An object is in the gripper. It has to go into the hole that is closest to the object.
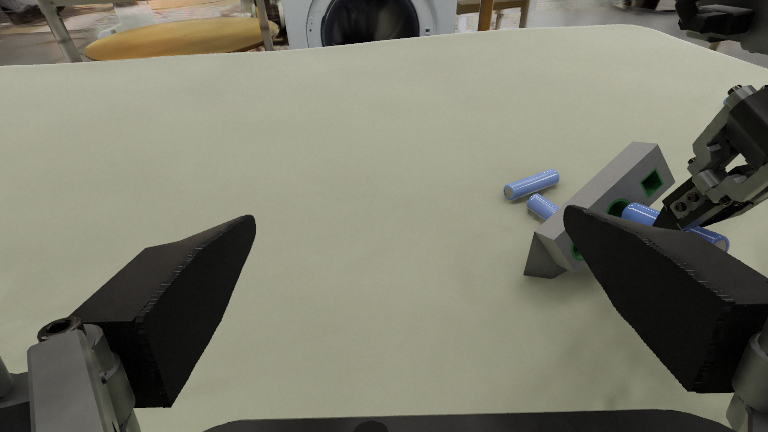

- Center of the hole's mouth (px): (618, 214)
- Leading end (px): (630, 213)
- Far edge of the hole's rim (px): (628, 216)
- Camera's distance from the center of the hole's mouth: 34.9 cm
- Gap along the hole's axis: 7 mm
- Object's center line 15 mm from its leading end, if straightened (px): (648, 218)
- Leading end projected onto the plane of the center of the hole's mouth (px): (623, 211)

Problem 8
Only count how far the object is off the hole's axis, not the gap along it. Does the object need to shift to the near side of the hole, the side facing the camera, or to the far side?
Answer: near

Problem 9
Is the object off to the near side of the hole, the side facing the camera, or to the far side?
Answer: far

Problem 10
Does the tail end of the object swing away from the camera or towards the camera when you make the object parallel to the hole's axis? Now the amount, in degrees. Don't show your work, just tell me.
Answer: Away, 1 deg

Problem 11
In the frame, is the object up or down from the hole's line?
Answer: It's up from the line in the frame.

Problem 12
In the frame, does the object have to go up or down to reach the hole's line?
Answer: It has to go down in the frame.
